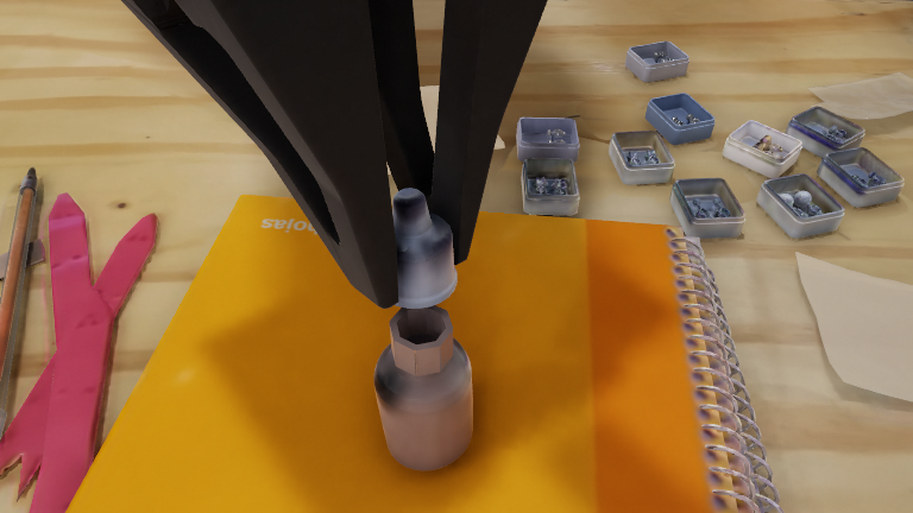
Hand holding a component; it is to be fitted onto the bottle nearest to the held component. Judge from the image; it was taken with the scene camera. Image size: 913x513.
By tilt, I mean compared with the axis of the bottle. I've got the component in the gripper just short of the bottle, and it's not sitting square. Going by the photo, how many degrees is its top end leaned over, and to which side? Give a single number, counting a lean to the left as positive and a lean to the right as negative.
2°
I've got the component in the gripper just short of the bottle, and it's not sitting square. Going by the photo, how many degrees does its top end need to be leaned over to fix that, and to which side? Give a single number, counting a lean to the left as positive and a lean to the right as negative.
-2°
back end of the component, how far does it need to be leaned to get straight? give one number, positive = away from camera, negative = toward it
-4°
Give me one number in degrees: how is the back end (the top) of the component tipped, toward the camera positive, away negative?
-4°
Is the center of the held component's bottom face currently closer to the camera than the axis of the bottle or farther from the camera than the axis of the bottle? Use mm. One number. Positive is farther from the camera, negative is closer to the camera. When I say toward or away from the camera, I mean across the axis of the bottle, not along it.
10.5
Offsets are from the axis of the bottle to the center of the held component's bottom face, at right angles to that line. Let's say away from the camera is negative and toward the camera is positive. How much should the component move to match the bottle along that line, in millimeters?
+10.5 mm
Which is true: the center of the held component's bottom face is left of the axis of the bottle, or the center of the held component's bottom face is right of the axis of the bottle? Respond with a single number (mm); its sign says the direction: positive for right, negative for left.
-0.5
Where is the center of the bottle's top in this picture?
[421, 325]
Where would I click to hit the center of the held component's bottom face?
[416, 281]
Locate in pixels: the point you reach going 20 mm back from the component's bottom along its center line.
[408, 203]
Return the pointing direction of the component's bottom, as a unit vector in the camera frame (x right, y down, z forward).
[0.04, 0.77, 0.64]
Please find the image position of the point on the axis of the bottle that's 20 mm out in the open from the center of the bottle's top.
[418, 252]
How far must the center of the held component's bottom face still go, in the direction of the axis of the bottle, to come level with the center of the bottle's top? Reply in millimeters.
1.7 mm
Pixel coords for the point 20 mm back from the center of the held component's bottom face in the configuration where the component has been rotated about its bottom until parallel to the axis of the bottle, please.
[413, 207]
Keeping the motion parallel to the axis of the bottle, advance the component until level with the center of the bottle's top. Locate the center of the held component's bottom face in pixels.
[416, 287]
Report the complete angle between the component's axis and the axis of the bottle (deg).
5 degrees
